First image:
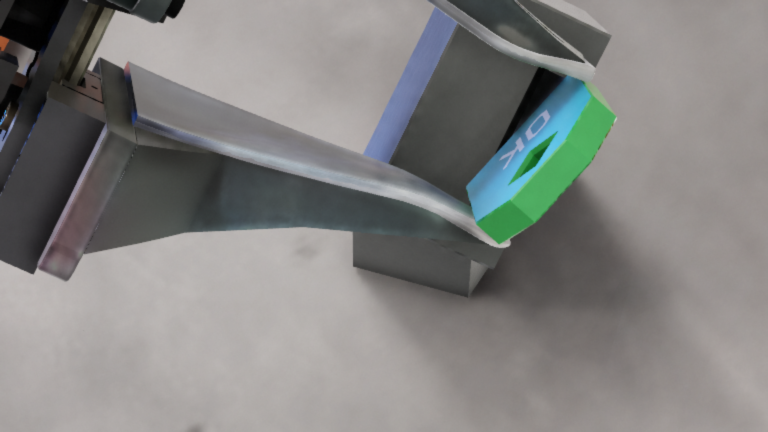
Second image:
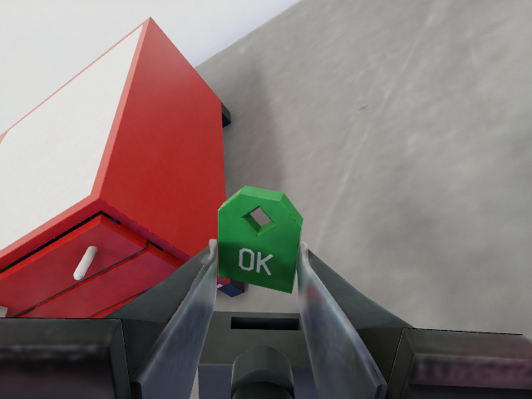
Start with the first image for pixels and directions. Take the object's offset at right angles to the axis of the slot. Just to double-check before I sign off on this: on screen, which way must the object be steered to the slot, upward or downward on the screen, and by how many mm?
Downward, 7 mm
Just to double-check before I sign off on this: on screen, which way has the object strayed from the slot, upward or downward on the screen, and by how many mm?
Upward, 7 mm
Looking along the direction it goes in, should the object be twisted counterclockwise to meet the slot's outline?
Yes.
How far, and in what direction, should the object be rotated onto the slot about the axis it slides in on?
16 degrees counterclockwise
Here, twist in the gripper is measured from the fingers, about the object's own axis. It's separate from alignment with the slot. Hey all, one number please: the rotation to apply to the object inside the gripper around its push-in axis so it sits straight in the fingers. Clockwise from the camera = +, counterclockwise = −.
-15°
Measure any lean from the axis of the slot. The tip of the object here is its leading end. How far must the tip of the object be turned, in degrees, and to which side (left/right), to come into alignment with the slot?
4 degrees, left
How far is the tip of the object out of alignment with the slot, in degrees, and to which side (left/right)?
4 degrees, right
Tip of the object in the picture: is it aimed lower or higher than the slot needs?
lower
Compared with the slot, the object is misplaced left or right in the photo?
Left
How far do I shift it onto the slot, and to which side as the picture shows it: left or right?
2 mm to the right
